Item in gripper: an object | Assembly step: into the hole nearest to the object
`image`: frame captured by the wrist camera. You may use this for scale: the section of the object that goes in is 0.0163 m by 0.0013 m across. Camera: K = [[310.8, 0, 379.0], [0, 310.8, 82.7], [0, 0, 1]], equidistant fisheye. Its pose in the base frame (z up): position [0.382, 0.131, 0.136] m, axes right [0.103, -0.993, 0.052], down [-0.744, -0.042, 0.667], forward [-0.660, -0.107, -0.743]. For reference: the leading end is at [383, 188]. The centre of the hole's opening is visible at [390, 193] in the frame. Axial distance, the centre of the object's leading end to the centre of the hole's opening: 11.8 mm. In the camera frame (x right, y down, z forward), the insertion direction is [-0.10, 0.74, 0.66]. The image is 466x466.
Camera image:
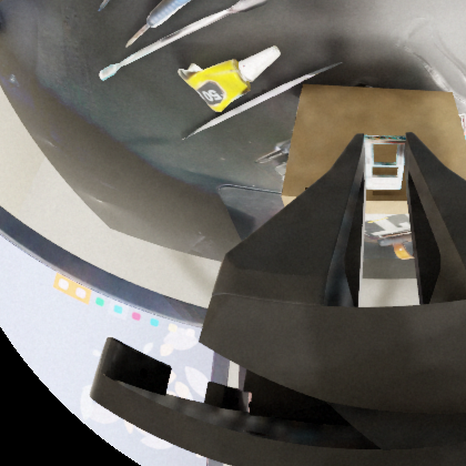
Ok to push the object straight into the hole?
Not yet. Swing the object's rear end 4 degrees right, pivoting on its leading end. Twist it 2 degrees counterclockwise, as seen from its rear end. Move the object 0.004 m right and 0.005 m farther from the camera. Then slide it straight in.
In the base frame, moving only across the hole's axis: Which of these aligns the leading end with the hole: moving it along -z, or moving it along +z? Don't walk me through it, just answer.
-z
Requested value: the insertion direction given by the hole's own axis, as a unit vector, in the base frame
[-1.00, 0.00, 0.00]
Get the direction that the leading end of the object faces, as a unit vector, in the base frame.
[-1.00, -0.07, 0.03]
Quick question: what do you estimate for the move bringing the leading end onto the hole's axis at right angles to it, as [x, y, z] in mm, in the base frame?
[0.0, -5.1, -3.8]
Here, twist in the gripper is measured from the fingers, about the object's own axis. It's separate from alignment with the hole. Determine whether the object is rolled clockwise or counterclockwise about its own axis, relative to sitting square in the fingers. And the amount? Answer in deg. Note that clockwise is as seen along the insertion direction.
clockwise, 1 degree
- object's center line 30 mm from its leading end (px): [385, 149]
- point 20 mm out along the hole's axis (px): [395, 172]
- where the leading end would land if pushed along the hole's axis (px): [380, 199]
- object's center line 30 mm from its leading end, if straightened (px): [391, 151]
